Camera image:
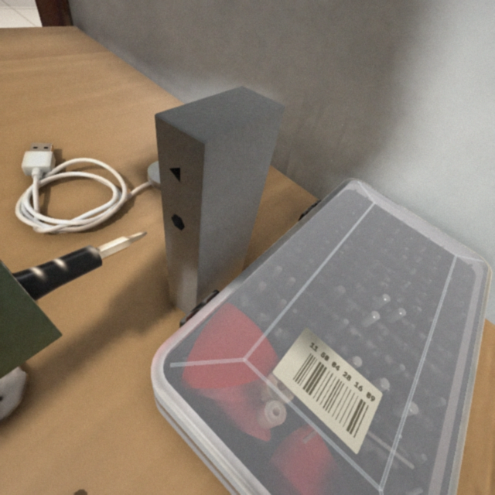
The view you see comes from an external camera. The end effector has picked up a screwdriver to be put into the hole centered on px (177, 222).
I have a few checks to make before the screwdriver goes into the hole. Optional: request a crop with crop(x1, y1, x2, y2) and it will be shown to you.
crop(30, 140, 190, 300)
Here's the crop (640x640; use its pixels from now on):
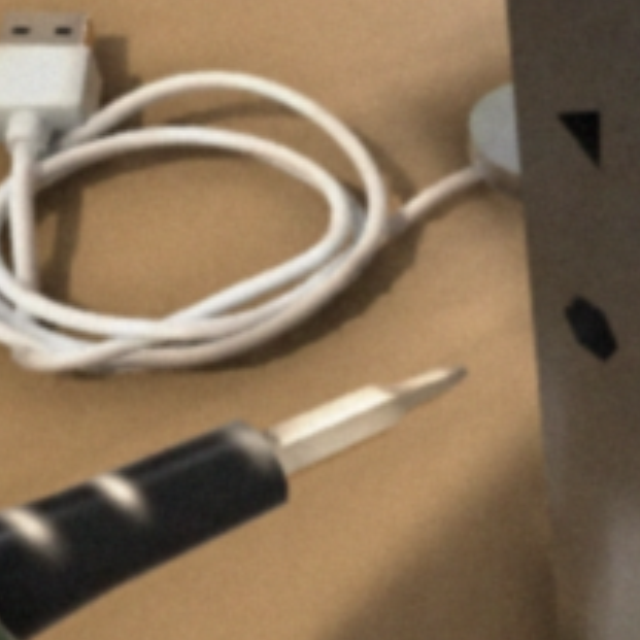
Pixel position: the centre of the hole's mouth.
[590, 328]
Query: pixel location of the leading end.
[464, 370]
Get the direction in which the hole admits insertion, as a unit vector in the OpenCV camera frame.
[0.58, -0.55, 0.60]
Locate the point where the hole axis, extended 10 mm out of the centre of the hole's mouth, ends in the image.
[499, 389]
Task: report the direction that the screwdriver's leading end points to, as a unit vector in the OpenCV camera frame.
[0.54, -0.41, 0.73]
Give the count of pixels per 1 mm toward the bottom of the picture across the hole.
11.9
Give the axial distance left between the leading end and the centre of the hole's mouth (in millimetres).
8.6 mm
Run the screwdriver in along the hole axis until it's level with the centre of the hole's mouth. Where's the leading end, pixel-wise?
[540, 322]
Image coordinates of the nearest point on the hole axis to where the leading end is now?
[512, 379]
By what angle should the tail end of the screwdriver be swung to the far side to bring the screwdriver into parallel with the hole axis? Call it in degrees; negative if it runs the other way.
9
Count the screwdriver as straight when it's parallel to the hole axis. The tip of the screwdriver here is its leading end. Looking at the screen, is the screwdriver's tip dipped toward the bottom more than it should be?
Yes
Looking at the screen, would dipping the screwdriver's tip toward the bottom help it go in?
No
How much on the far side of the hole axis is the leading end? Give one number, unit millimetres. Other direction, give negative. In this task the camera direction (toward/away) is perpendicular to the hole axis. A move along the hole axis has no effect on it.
6.8
